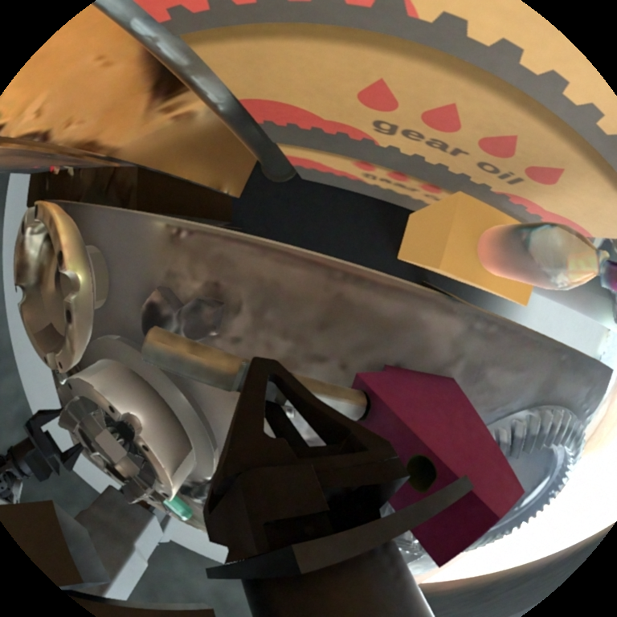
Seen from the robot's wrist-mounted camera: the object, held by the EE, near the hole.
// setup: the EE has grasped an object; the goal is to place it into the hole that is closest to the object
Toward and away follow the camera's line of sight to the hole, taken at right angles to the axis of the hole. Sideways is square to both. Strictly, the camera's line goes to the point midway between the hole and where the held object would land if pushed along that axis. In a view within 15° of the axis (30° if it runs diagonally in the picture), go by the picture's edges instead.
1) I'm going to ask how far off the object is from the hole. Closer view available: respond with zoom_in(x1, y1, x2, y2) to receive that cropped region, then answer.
zoom_in(240, 300, 420, 480)
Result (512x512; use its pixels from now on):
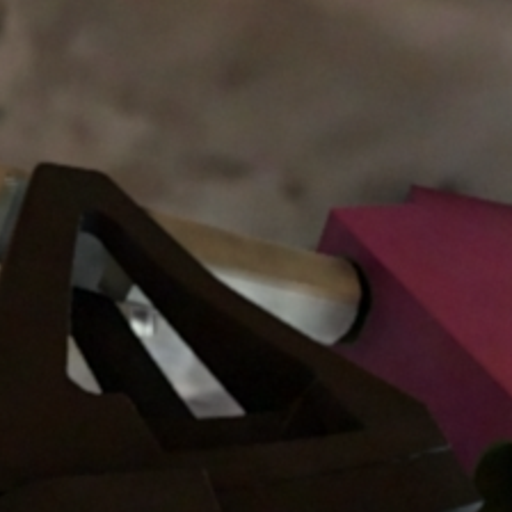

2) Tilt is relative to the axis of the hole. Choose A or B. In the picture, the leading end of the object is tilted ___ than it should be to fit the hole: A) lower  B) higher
A

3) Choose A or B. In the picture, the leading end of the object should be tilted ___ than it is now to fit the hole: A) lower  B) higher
B

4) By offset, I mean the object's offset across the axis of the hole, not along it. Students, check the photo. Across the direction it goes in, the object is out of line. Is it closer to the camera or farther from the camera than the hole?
Closer

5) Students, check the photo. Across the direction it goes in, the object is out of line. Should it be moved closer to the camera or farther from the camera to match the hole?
Farther
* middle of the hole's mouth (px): (344, 300)
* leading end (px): (336, 302)
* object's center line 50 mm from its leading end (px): (130, 254)
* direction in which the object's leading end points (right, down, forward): [0.89, 0.34, 0.30]
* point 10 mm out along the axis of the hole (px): (307, 305)
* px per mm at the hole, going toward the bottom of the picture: 4.2
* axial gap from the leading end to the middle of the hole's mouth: 3.6 mm
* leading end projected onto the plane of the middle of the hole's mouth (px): (349, 301)
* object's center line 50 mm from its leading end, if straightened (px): (124, 320)
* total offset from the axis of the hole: 2.1 mm
